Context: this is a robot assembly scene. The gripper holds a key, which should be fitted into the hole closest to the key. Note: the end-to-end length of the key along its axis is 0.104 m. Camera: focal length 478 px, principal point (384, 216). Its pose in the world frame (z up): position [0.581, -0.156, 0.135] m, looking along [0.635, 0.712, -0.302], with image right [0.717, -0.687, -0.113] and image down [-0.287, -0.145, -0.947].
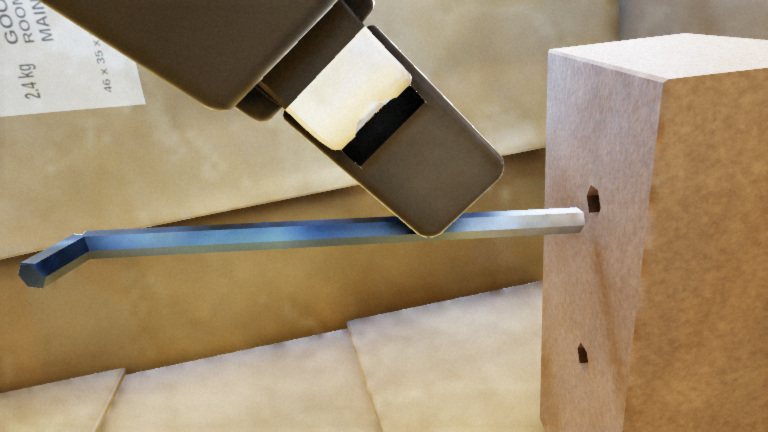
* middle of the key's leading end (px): (579, 220)
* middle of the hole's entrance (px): (593, 202)
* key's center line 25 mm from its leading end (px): (463, 225)
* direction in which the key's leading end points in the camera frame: [0.99, -0.05, 0.11]
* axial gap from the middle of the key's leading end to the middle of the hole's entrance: 2.3 mm
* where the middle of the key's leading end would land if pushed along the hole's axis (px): (590, 218)
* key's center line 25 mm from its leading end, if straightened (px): (460, 232)
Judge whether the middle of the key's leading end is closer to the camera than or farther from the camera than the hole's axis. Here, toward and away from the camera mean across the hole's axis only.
farther
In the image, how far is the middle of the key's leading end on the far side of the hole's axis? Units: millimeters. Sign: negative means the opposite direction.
2.8
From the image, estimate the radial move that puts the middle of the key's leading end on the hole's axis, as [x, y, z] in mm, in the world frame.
[-1.1, -1.1, 4.2]
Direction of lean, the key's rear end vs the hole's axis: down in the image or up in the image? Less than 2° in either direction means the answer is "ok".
up
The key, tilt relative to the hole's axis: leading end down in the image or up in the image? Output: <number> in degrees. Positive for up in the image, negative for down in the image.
-3
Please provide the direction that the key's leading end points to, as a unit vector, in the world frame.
[0.80, -0.60, -0.10]
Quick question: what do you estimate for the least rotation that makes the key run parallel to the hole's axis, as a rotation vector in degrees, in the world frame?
[-4, -4, -7]
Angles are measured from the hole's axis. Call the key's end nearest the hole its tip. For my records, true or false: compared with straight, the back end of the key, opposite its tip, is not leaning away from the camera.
True
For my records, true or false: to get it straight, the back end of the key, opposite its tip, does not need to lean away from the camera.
False
